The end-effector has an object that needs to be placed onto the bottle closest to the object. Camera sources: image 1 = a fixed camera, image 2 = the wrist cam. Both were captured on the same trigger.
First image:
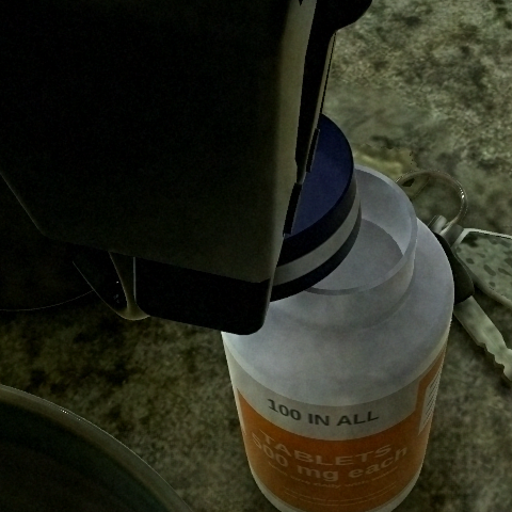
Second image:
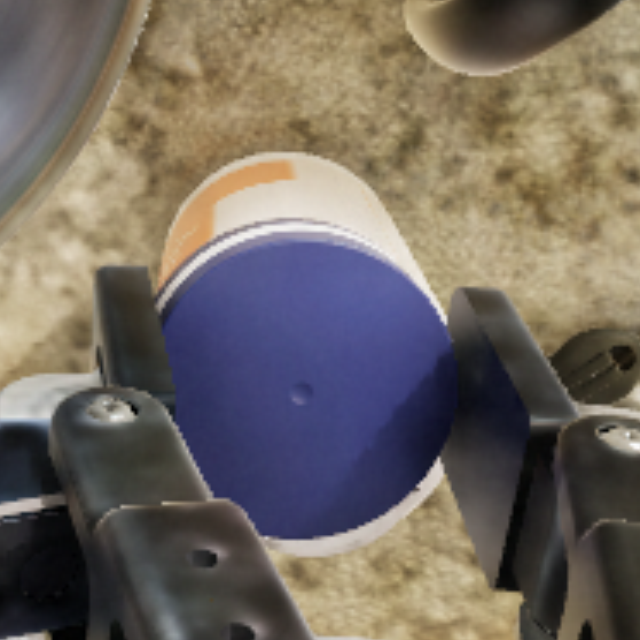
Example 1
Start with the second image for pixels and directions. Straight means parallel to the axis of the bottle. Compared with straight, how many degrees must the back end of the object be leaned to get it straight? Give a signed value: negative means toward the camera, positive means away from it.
+4°
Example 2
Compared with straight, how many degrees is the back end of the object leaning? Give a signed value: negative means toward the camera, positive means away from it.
-4°
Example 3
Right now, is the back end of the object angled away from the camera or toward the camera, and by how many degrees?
Toward the camera, 4 degrees
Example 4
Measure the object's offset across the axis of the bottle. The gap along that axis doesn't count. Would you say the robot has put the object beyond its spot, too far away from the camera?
No
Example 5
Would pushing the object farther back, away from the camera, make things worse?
No
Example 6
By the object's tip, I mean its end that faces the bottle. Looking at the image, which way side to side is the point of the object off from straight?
Left
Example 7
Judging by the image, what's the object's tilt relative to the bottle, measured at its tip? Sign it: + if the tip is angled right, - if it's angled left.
-7°
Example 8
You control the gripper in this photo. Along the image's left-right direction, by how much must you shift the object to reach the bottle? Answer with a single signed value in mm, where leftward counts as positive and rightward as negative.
-1.7 mm
